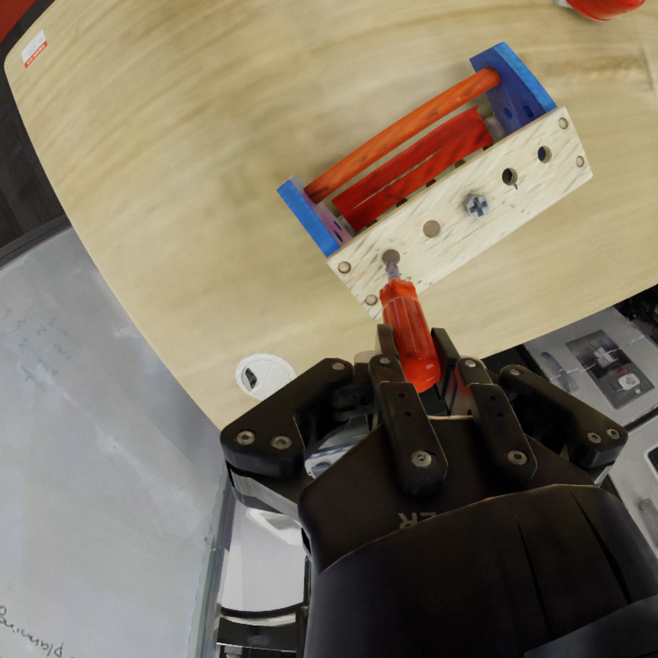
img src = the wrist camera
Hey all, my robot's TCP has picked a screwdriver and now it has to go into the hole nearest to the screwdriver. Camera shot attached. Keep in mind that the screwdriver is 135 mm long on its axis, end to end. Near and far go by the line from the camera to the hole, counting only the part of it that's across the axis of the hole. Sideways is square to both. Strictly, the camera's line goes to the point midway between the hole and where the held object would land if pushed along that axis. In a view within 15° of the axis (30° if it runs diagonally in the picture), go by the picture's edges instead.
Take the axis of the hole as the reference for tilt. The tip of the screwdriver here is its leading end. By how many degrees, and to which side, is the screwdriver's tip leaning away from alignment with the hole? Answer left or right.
4 degrees, right
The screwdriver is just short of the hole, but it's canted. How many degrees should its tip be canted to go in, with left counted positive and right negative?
+4°
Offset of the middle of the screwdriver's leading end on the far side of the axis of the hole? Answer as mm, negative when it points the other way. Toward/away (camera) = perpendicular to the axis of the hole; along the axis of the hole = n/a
1.5
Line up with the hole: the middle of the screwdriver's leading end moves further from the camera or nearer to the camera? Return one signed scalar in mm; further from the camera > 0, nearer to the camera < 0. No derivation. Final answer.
-1.5
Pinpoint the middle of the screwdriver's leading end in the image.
(390,263)
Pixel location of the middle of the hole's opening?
(391,258)
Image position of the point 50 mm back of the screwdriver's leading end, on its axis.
(397,291)
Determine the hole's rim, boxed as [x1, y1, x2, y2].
[382, 249, 400, 266]
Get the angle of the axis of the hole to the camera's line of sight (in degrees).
22°
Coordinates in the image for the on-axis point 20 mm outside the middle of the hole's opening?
(395,267)
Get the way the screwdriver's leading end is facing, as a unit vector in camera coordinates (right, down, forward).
[0.07, -0.55, 0.83]
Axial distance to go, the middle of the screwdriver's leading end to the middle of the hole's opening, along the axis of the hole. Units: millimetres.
5.2 mm
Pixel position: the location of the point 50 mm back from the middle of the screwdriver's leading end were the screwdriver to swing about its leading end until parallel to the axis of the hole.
(402,290)
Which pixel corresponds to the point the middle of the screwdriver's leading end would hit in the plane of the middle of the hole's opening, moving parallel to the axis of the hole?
(389,260)
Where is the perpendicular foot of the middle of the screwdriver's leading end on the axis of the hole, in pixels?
(392,260)
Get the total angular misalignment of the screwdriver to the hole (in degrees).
4°
